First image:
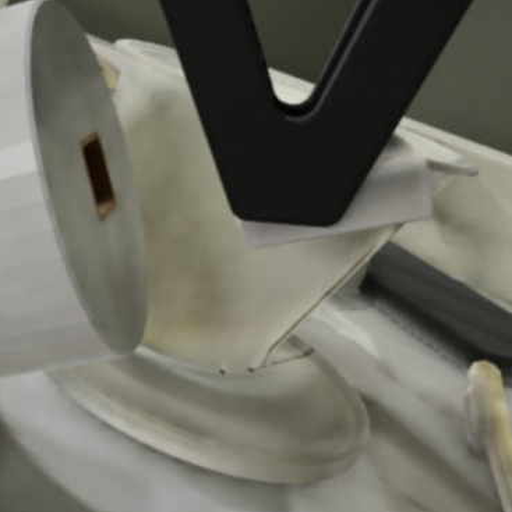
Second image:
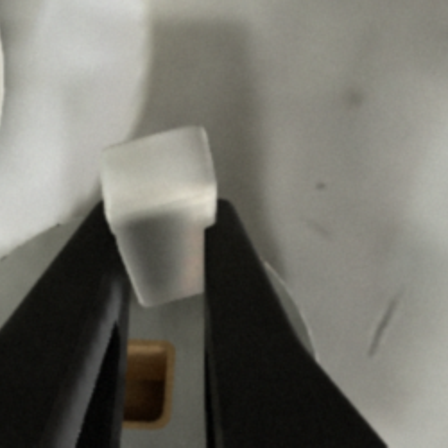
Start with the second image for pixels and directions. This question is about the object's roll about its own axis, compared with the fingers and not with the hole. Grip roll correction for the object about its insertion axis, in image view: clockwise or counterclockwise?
clockwise

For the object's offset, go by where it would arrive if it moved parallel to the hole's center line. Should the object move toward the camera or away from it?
toward

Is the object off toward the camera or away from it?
away

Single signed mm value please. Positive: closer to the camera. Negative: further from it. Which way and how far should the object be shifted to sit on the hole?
6.1

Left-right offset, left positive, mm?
-9.9 mm

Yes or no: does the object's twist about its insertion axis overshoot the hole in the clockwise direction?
No

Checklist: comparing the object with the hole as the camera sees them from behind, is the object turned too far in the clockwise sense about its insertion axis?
No

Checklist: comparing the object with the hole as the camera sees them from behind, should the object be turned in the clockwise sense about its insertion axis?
Yes
